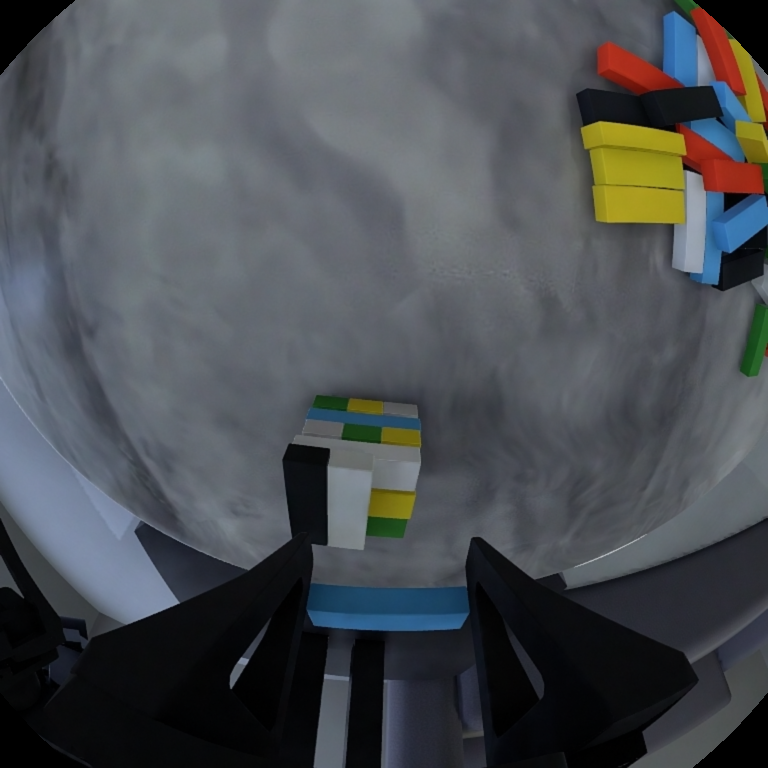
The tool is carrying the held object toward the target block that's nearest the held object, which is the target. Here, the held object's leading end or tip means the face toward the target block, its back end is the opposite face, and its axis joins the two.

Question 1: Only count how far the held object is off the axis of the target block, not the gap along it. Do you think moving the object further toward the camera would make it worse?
Yes

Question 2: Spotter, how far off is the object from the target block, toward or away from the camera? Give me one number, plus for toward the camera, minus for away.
+2.0 mm

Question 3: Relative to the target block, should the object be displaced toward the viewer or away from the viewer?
Away from the viewer

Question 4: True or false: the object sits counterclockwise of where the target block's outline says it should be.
True.

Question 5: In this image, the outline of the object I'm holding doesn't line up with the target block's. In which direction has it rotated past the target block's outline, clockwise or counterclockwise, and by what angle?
Counterclockwise, 4°.

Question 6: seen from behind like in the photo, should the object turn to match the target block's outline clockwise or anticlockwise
clockwise
